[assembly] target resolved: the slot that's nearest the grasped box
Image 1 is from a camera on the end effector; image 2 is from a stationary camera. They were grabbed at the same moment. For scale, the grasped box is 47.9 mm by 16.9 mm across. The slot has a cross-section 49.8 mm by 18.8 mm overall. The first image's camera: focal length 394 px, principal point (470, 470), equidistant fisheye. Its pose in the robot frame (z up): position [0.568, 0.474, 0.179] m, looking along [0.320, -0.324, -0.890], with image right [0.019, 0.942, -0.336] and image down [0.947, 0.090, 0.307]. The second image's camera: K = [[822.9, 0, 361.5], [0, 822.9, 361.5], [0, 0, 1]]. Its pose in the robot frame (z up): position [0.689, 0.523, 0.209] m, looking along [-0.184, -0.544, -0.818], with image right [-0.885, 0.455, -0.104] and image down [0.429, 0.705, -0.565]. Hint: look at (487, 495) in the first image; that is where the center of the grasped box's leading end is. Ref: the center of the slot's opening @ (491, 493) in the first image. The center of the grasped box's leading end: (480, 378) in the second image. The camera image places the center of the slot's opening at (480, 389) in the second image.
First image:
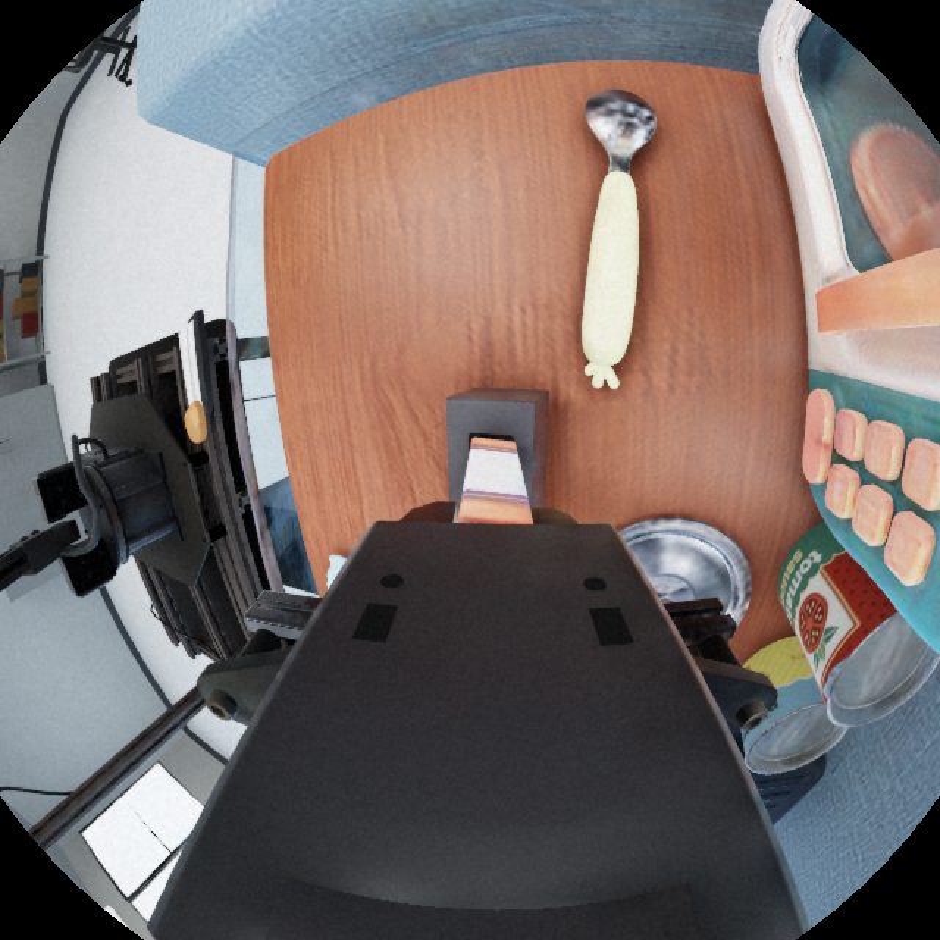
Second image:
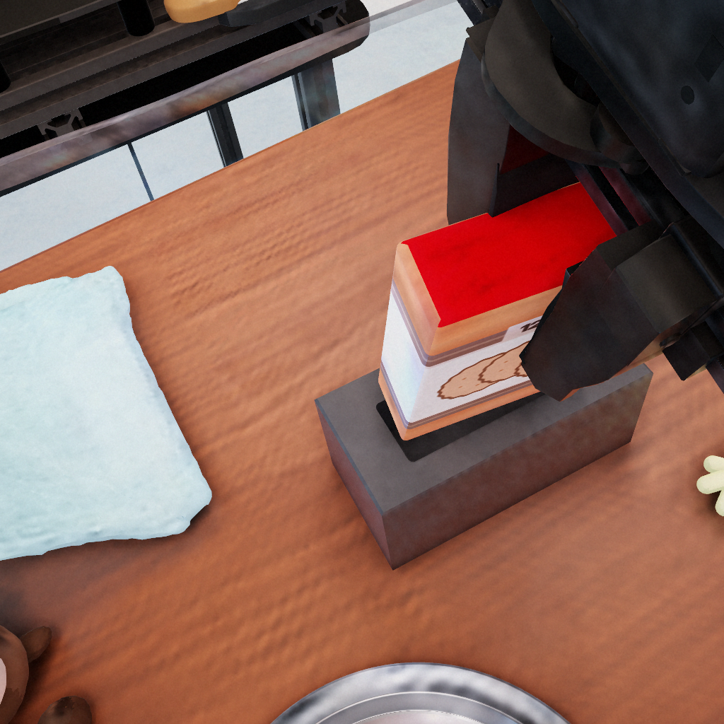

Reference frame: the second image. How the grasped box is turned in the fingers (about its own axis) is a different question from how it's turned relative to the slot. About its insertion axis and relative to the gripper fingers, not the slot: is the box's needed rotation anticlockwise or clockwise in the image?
anticlockwise

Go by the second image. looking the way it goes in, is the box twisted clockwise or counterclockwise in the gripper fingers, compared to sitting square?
clockwise

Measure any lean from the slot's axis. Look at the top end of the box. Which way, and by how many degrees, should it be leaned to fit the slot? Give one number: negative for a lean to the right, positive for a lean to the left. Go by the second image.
+8.7°

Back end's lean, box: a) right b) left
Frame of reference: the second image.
a

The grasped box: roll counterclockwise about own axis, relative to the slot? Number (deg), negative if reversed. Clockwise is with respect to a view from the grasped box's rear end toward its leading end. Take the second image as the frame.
-6.9

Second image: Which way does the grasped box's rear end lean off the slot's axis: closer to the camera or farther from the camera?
Closer

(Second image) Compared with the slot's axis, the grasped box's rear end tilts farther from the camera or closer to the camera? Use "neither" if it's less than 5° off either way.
Closer
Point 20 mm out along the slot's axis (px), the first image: (475, 512)
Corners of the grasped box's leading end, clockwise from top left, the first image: (472, 436), (516, 441), (500, 549), (460, 544)
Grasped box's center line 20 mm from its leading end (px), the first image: (486, 517)
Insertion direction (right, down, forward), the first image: [0.34, -0.31, 0.89]
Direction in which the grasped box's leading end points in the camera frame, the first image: [0.05, -0.33, 0.94]
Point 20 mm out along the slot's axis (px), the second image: (481, 341)
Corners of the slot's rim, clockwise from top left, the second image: (373, 405), (543, 321), (587, 372), (410, 463)
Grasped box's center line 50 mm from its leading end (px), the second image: (523, 293)
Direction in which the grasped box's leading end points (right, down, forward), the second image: [-0.02, 0.33, 0.94]
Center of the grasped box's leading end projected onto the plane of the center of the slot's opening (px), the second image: (480, 387)
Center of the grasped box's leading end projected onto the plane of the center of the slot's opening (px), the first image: (490, 492)
